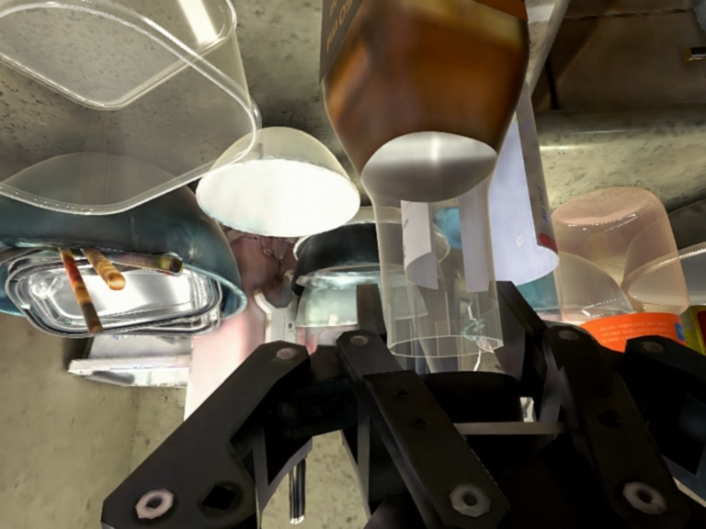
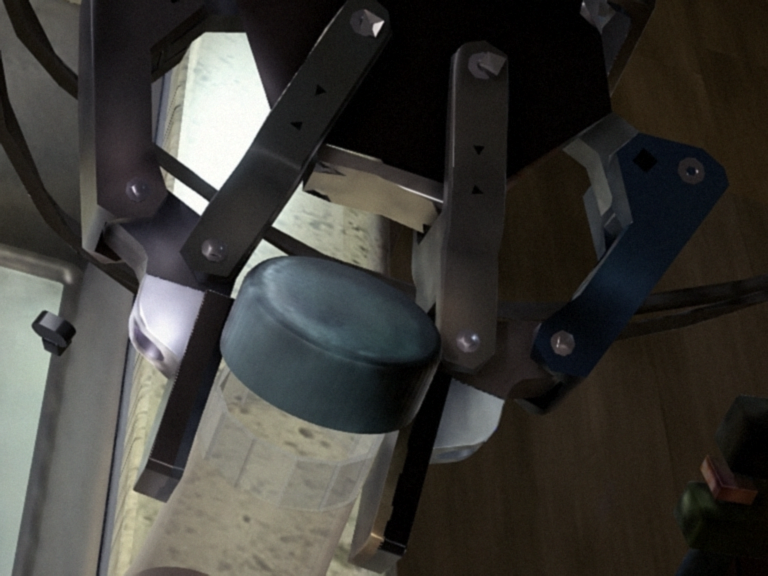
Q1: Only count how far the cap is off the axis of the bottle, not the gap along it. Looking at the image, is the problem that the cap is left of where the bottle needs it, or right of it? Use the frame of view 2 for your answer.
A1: It's right of it.
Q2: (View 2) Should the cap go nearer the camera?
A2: No
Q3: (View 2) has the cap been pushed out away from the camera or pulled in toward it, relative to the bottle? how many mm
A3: pulled in toward the camera, 3 mm
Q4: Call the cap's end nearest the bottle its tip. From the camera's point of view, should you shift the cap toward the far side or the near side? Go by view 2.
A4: The far side
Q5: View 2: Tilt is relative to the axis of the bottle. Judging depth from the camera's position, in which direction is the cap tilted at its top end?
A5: Away from the camera's position
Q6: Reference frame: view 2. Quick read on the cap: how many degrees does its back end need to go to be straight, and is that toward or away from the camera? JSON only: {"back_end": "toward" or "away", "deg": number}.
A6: {"back_end": "toward", "deg": 4}
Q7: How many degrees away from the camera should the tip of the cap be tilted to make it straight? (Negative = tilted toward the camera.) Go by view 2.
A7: 4°
